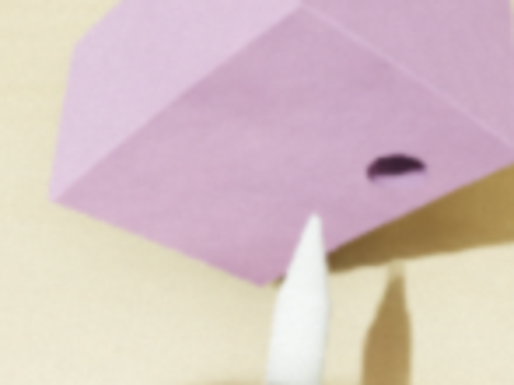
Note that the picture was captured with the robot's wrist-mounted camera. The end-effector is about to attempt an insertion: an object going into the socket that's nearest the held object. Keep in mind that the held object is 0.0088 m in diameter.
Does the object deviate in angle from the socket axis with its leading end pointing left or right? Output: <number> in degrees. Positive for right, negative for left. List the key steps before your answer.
Leading end at (315,216)
20 mm back along its center line: (302,319)
If it were straight, that would be at (312,319)
The difference has a component of 10.0 px left
At about 6.37 px/mm, that's 10.0 / 6.37 = 1.6 mm
Its tail end leans asin(1.6 / 20) = 5° that way, so its leading end points right
Answer: 5
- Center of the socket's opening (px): (398,173)
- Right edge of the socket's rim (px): (430,174)
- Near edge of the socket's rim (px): (399,154)
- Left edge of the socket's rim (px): (366,172)
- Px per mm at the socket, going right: 6.0

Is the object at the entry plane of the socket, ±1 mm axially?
No
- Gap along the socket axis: 10.2 mm
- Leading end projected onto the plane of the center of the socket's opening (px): (316,169)
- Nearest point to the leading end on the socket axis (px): (398,221)
